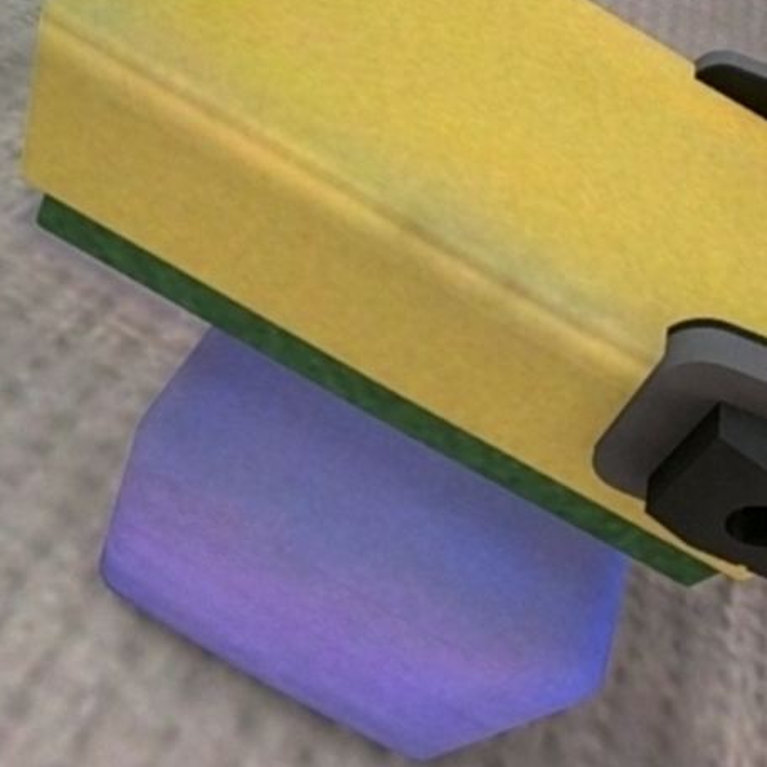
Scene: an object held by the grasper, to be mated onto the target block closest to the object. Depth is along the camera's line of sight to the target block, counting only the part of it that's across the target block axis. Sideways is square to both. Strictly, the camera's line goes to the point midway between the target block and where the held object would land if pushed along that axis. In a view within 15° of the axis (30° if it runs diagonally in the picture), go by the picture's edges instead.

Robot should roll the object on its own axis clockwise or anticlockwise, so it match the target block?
clockwise

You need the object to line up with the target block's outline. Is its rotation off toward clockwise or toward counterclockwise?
It's off toward counterclockwise.

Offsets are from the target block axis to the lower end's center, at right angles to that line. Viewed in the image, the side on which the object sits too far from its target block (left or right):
Left

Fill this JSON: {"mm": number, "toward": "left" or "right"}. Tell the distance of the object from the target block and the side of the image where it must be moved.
{"mm": 13, "toward": "right"}

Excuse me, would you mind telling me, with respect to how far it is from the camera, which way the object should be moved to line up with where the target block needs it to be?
Nearer the camera

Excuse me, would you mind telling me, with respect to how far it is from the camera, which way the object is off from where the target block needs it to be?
Too far from the camera

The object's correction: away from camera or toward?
Toward the camera.
